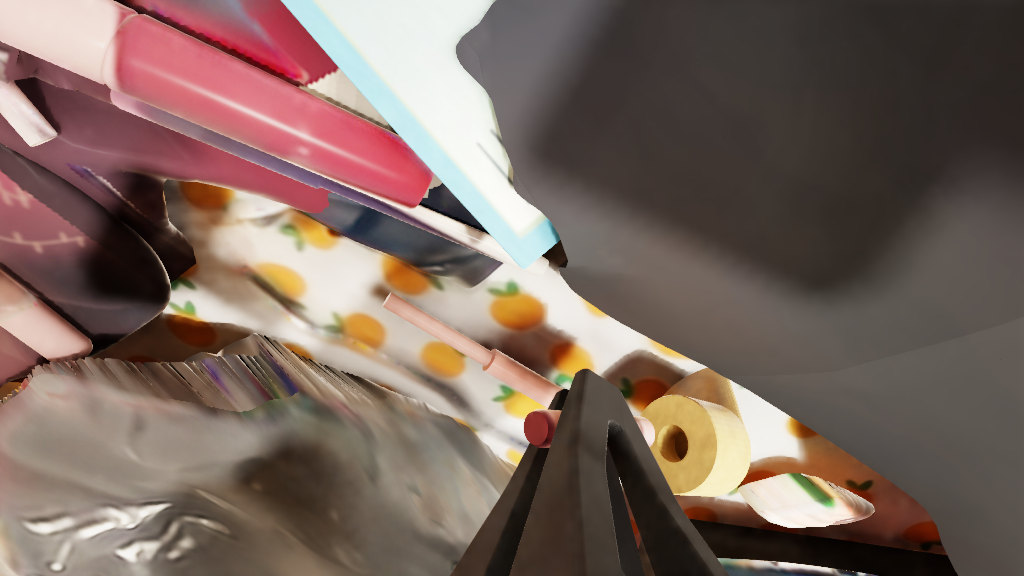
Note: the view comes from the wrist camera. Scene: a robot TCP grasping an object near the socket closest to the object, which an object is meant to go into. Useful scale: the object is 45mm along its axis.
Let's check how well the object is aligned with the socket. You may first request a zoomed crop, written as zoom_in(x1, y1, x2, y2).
zoom_in(590, 400, 720, 530)
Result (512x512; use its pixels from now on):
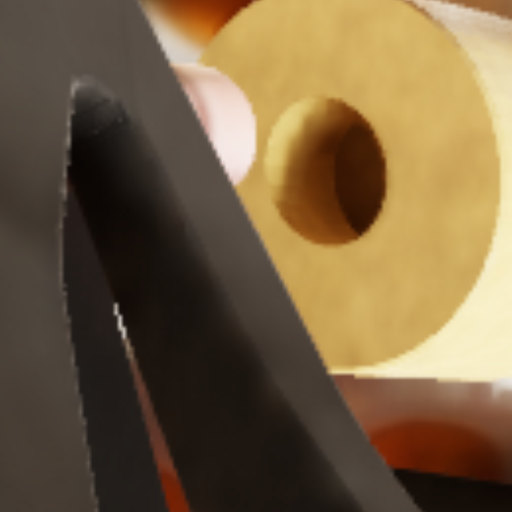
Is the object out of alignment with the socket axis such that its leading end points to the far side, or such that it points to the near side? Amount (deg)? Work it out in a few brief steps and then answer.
If it were straight, the object would be seen about 35° from end-on
It's seen about 32° from end-on
Its back end leans 35 - 32 = 3° to the near side, so its leading end points to the far side
=> 3 degrees to the far side
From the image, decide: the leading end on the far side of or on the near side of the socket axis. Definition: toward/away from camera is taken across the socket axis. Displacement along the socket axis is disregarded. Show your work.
Leading end at [204, 129], socket at [325, 170]
Gap along the axis ≈ 20.1 mm
Pushed straight in, it lands at [354, 153]
Its miss has a component of 27.9 px to the near side
Scale that way ≈ 11.38 px/mm
Offset = 27.9 / 11.38 = 2.5 mm
=> Near side
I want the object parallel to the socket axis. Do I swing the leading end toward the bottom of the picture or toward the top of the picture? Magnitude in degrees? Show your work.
Leading end at [204, 129]
10 mm back along its center line: [126, 125]
If it were straight, that would be at [121, 115]
The difference has a component of 9.2 px toward the bottom of the picture
At about 14.73 px/mm, that's 9.2 / 14.73 = 0.6 mm
Its back end leans asin(0.6 / 10) = 3° that way, so its leading end points toward the top of the picture
=> 3 degrees down
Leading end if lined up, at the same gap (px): [174, 147]
